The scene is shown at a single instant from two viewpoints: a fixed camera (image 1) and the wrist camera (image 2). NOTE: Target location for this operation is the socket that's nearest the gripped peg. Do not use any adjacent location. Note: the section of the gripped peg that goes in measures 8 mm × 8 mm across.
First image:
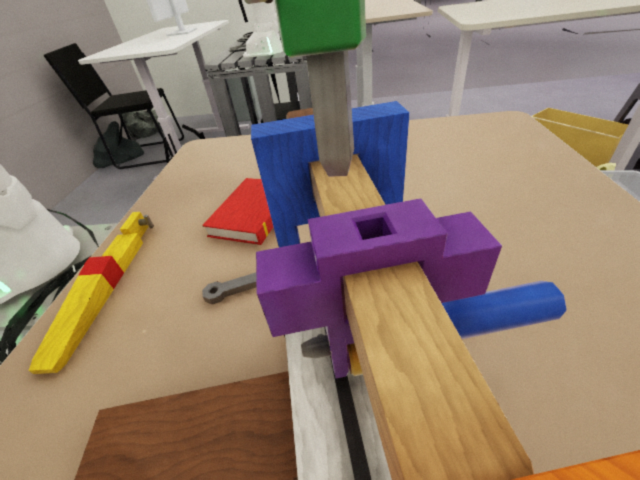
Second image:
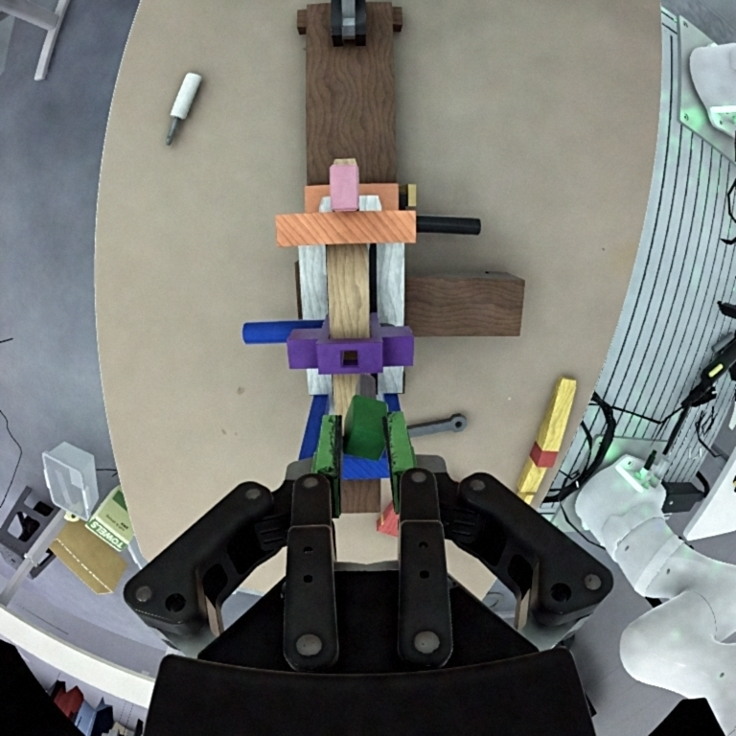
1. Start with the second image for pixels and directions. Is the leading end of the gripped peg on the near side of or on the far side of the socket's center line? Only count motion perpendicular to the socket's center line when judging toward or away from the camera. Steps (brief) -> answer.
The second image: leading end at (365, 378), socket at (349, 358)
The first image: leading end at (338, 173), socket at (373, 225)
Let g be the gap along the axis, d the offset away from the second image's camera, and s the offset to the right in the second image
s ≈ 8.2 mm
In the second image it looks 9.2 mm out along the axis: 0.36 g + 0.93 d - 0.05 s = 9.2
In the first image it looks 13.9 mm out along the axis: 0.78 g + 0.6 d - 0.15 s = 13.9
Solving: g = 16.3 mm, d = 4.0 mm
Final answer: far side

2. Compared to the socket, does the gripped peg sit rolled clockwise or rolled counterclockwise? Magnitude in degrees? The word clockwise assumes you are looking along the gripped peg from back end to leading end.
19° clockwise

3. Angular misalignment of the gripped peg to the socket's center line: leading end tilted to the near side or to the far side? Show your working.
If it were straight, the gripped peg would be seen about 24° from end-on
It's seen about 31° from end-on
Its back end leans 31 - 24 = 7° to the far side, so its leading end points to the near side
Final answer: near side

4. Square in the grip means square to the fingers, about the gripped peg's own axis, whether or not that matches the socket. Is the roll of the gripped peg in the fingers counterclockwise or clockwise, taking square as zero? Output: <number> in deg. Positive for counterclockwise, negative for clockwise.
-19
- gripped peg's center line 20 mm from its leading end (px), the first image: (331, 91)
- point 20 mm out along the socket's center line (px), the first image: (373, 161)
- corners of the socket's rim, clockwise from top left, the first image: (353, 219), (384, 213), (394, 232), (361, 238)
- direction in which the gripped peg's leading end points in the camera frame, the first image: [0.12, 0.83, 0.55]
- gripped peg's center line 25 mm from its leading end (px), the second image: (365, 406)
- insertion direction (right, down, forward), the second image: [-0.02, -0.38, 0.92]
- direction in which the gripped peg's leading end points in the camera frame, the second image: [-0.02, -0.50, 0.87]
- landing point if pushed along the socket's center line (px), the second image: (364, 366)
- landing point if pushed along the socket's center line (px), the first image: (342, 221)
